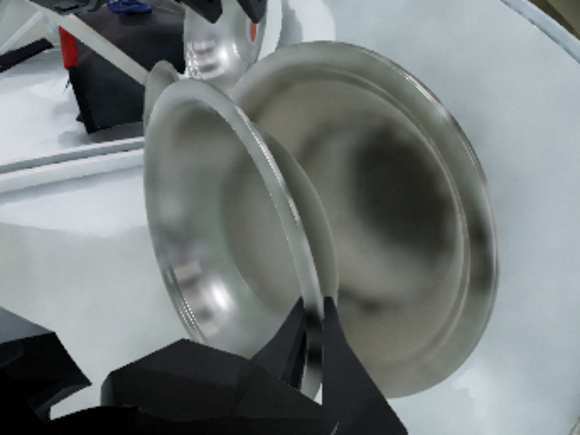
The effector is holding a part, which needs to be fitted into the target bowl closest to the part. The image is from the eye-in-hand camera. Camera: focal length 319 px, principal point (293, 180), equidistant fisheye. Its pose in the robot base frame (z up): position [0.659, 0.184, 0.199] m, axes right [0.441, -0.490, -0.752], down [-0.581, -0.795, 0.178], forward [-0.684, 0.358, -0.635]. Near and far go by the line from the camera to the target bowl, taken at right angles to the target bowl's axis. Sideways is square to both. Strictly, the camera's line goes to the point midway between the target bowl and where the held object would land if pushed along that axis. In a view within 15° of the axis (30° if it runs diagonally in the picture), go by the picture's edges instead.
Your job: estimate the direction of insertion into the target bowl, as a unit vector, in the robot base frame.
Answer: [0.00, 0.00, -1.00]

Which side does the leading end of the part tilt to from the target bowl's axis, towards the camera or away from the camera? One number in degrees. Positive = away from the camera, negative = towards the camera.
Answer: 1

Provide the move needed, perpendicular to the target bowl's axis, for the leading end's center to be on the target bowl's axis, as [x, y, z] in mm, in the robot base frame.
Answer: [22.0, -18.5, 0.0]

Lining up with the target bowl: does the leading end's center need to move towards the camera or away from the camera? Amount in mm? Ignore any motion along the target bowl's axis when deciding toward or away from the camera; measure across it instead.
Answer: 26.1 mm towards

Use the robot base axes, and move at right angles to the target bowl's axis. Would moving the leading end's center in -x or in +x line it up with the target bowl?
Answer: +x
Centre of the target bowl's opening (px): (301, 242)
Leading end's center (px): (267, 236)
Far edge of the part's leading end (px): (231, 251)
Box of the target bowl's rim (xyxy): [217, 61, 475, 389]
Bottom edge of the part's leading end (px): (298, 318)
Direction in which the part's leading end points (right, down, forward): [0.75, -0.17, 0.64]
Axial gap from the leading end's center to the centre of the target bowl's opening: 6.4 mm
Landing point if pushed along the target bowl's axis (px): (274, 234)
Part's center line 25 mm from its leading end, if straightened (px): (238, 247)
